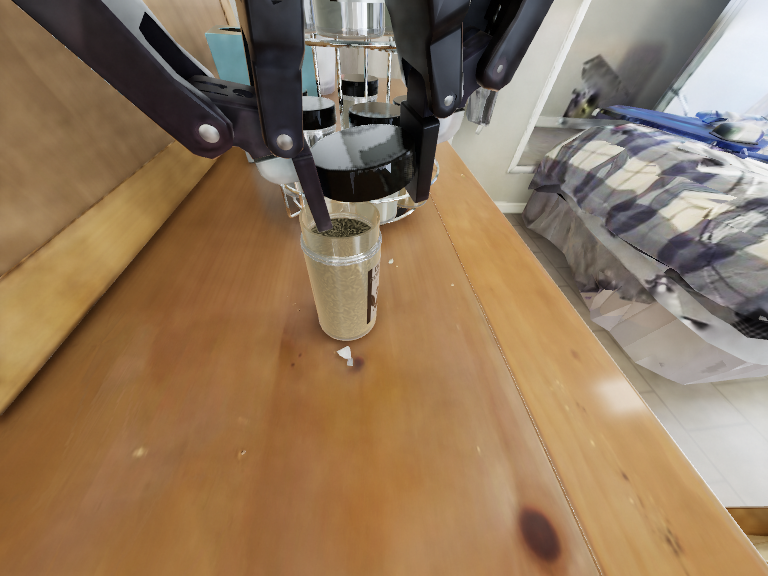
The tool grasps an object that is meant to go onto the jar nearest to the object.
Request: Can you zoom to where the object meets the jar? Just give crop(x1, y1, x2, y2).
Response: crop(270, 100, 470, 300)
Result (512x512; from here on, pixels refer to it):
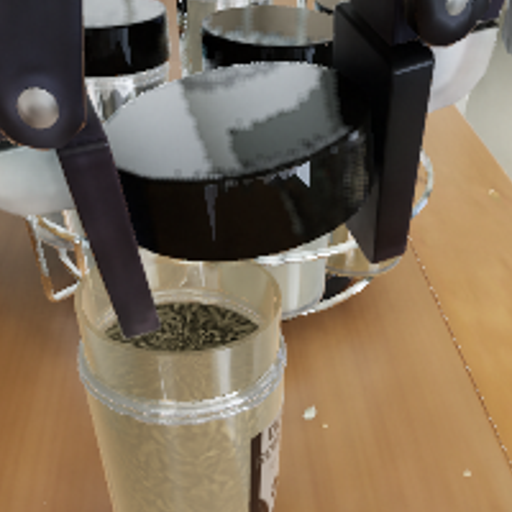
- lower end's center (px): x=244, y=190
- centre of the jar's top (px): x=179, y=293
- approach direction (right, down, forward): [-0.06, 0.66, 0.75]
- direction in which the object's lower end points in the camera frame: [0.12, 0.63, 0.77]
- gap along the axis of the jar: 19.3 mm
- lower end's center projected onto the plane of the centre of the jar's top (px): x=244, y=288
